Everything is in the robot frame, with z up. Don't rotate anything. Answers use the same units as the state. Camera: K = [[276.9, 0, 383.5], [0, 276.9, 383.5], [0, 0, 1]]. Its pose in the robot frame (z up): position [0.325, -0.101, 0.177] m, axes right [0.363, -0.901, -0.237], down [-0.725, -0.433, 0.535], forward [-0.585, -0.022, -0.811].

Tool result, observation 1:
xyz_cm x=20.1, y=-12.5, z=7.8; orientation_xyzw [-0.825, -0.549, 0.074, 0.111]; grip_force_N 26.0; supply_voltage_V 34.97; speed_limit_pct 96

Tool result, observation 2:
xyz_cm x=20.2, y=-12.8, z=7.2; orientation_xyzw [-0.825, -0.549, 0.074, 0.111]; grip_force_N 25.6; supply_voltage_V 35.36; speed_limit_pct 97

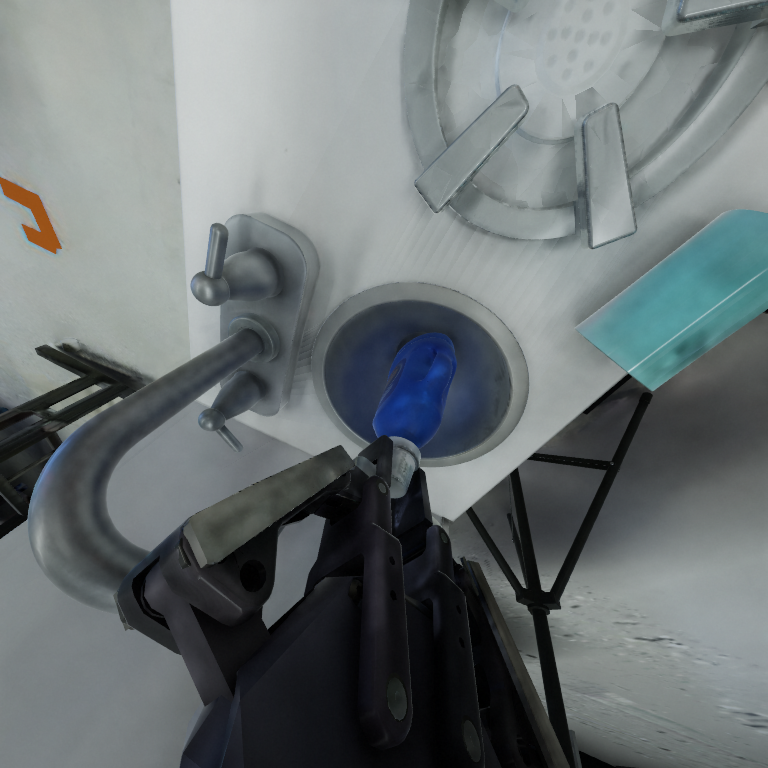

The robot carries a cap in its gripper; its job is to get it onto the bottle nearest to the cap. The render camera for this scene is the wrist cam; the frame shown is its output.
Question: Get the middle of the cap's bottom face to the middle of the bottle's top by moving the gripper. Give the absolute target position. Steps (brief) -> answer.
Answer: Now at x=20.2, y=-12.8, z=7.2
Move by x=-0.3, y=-0.1, z=-1.2
x: 20.2 - 0.3 = 19.9
y: -12.8 - 0.1 = -12.9
z: 7.2 - 1.2 = 6.0
Answer: x=19.9, y=-12.9, z=6.0
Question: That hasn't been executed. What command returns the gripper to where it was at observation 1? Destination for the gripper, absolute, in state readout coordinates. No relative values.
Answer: x=20.1, y=-12.5, z=7.8
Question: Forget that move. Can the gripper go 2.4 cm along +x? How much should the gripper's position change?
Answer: x=2.4, y=0.0, z=0.0
